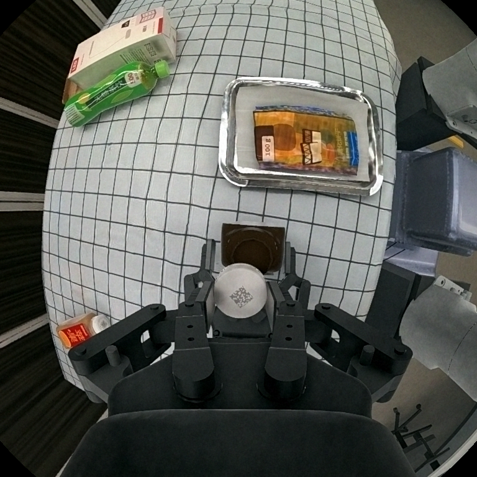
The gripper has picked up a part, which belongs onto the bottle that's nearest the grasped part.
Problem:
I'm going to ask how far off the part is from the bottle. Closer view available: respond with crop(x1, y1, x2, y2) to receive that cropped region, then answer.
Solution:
crop(200, 190, 340, 330)
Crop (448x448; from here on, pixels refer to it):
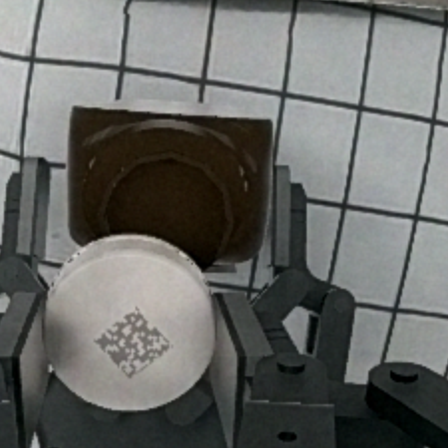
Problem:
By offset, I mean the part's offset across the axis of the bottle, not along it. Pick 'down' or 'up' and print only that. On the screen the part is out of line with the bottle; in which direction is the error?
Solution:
down
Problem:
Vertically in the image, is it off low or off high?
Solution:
Low
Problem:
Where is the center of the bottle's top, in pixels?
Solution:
x=165, y=220
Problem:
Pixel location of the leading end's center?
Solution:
x=129, y=314
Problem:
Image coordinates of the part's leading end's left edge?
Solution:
x=46, y=313
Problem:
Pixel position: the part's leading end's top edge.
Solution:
x=129, y=233
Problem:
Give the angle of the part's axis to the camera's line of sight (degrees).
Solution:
20.2 degrees
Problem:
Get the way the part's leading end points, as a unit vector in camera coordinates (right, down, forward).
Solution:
[0.02, -0.12, 0.99]
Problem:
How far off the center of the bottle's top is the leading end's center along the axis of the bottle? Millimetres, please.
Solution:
Can't tell exactly from nearly end-on: roughly 8 to 26 mm. A side view would settle it.
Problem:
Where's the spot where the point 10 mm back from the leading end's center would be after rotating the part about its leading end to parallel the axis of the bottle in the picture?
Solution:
x=126, y=329
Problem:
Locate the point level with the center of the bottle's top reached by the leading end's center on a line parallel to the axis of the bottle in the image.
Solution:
x=133, y=297
